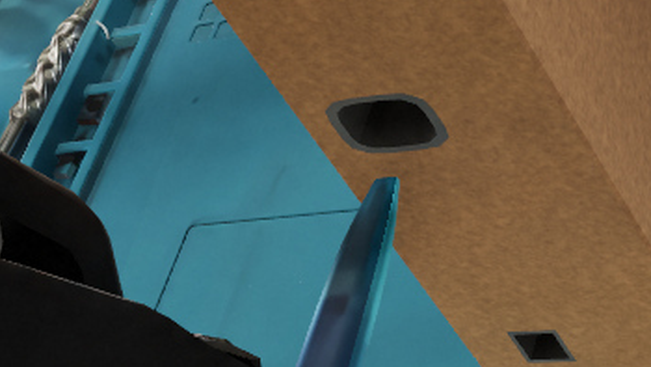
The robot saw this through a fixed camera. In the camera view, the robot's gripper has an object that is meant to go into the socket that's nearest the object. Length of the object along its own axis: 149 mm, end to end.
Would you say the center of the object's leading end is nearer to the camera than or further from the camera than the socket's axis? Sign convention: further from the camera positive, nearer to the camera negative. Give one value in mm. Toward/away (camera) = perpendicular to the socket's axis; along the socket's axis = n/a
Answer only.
1.4
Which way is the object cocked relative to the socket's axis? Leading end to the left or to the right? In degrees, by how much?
Left, 1°
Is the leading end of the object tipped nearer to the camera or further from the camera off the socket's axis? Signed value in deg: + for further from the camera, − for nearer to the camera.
-1
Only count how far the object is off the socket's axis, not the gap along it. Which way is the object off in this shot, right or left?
It's off to the right.
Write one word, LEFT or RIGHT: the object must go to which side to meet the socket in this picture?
LEFT
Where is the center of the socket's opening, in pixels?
(386, 124)
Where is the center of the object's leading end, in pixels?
(387, 180)
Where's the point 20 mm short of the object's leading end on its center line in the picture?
(346, 311)
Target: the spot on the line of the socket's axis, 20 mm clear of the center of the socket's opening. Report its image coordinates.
(343, 248)
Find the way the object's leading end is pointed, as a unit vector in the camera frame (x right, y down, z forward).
[0.28, -0.76, 0.58]
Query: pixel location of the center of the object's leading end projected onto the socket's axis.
(371, 167)
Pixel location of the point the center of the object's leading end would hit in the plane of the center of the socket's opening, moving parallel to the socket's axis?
(402, 136)
